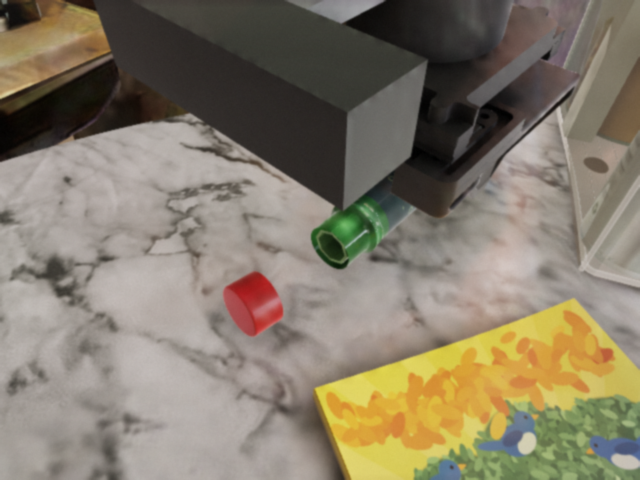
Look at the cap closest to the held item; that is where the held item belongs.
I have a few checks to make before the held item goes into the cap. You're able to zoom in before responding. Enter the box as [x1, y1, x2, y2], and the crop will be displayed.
[220, 130, 460, 370]
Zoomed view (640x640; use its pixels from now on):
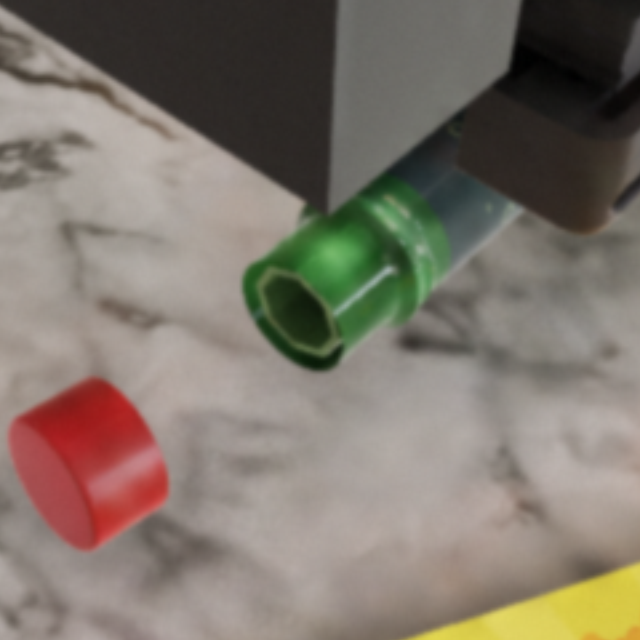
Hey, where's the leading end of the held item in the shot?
(291, 316)
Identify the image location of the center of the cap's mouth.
(122, 442)
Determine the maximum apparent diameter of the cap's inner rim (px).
143 px
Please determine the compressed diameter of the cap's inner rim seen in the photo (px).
56 px
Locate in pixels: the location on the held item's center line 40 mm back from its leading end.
(432, 198)
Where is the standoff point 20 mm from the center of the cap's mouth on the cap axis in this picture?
(219, 383)
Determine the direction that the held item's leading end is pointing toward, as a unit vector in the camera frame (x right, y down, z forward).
[-0.66, 0.53, -0.53]
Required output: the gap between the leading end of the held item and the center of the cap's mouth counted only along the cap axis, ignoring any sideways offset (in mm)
35.6 mm
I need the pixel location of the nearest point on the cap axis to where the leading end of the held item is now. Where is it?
(288, 341)
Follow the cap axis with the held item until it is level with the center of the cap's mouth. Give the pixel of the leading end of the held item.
(122, 417)
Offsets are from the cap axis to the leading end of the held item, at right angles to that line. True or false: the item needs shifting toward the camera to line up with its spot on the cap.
False
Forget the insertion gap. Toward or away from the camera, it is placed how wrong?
Too much toward the camera
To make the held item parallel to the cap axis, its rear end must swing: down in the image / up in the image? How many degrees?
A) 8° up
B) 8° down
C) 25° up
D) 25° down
B
